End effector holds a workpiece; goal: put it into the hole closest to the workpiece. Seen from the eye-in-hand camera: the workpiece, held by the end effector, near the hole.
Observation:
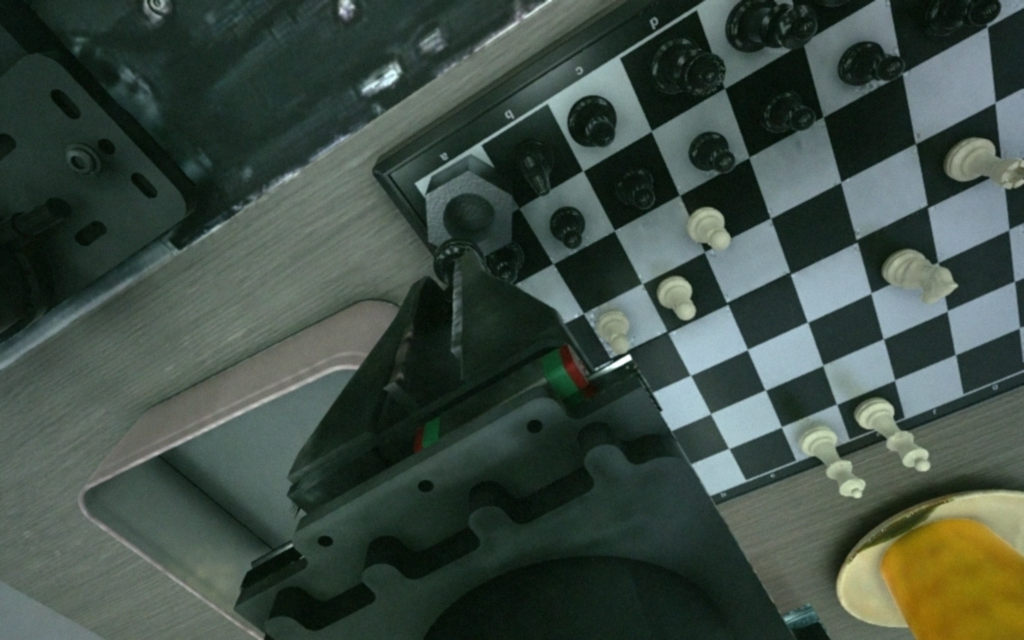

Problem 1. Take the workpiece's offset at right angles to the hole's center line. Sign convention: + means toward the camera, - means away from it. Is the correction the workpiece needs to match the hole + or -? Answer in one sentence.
The correction is +.

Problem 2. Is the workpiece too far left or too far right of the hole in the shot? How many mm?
Left, 2 mm

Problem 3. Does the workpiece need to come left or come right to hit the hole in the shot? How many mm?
Right, 2 mm

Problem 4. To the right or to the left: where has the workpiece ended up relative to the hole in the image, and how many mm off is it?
To the left, 2 mm

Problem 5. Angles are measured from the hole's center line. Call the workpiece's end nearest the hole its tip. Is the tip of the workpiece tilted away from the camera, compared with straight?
No

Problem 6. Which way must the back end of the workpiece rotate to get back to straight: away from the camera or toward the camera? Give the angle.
Toward the camera, 8°
